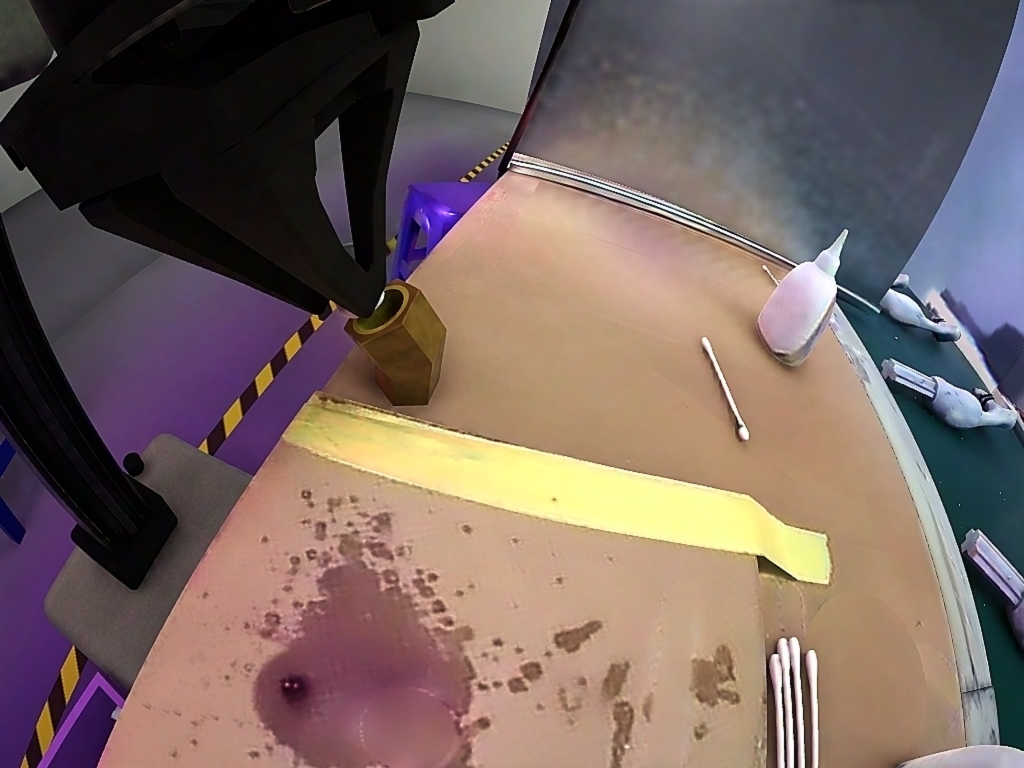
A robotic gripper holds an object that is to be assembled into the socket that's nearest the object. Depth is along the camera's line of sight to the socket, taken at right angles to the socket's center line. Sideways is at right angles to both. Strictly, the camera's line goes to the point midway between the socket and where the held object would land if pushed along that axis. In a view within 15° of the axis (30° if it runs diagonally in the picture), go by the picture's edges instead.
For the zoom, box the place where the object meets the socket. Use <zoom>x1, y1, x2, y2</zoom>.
<zoom>330, 270, 440, 380</zoom>
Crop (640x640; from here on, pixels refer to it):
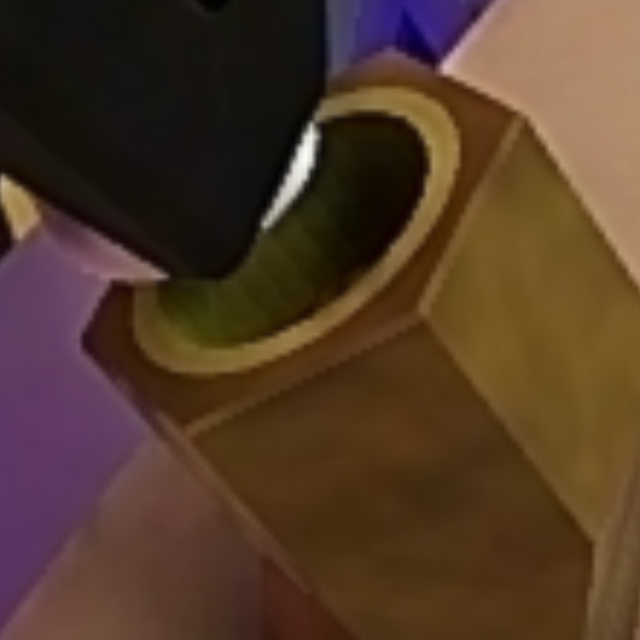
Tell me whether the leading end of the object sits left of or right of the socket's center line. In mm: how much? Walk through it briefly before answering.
Leading end at (184, 181), socket at (290, 226)
Gap along the axis ≈ 4.4 mm
Pushed straight in, it lands at (225, 234)
Its miss has a component of 56.9 px left
Scale that way ≈ 18.02 px/mm
Offset = 56.9 / 18.02 = 3.2 mm
Answer: left, 3.2 mm
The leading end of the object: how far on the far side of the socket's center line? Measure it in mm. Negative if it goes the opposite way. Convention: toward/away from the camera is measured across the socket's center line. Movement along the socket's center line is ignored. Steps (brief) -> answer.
Leading end at (184, 181), socket at (290, 226)
Gap along the axis ≈ 4.4 mm
Pushed straight in, it lands at (225, 234)
Its miss has a component of 34.4 px away from the camera
Scale that way ≈ 9.17 px/mm
Offset = 34.4 / 9.17 = 3.8 mm
Answer: 3.8
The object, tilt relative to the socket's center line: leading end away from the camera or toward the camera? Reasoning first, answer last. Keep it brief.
If it were straight, the object would be seen about 61° from end-on
It's seen about 53° from end-on
Its rear end leans 61 - 53 = 8° toward the camera, so its leading end points away from the camera
Answer: away
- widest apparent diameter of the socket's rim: 318 px
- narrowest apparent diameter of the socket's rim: 164 px
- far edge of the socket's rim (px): (242, 164)
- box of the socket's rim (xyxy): [158, 111, 428, 348]
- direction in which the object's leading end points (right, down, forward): [0.11, 0.59, 0.80]
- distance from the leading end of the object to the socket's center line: 4.9 mm
